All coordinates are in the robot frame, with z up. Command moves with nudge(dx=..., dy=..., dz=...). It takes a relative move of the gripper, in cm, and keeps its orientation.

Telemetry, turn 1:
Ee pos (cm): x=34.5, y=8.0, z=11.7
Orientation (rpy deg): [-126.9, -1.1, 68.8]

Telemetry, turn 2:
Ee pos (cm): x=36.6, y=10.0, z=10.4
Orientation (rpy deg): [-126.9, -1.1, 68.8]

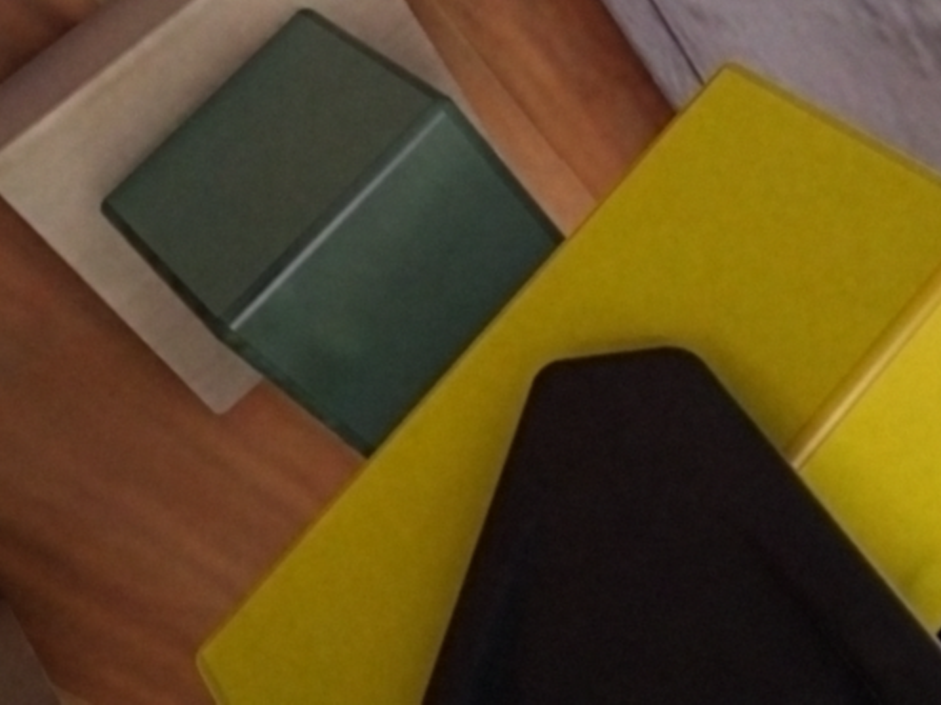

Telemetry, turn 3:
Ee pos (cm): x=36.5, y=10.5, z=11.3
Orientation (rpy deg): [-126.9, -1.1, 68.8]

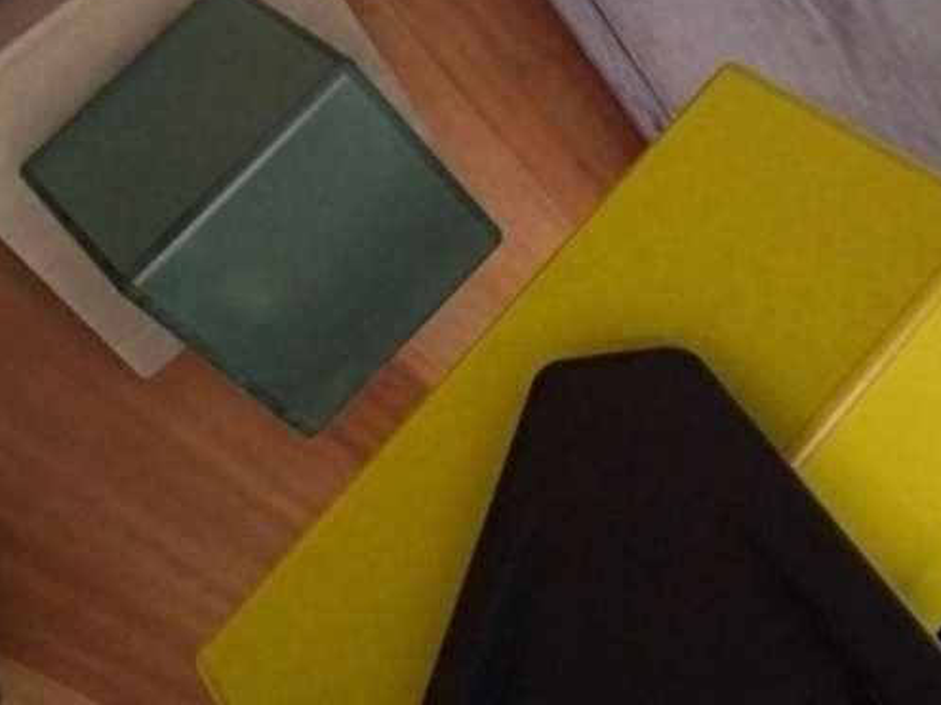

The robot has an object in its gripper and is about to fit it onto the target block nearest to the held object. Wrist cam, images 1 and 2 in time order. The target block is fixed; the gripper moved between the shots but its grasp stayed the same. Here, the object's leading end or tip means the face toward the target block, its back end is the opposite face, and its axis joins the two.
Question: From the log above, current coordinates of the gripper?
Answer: x=36.5, y=10.5, z=11.3
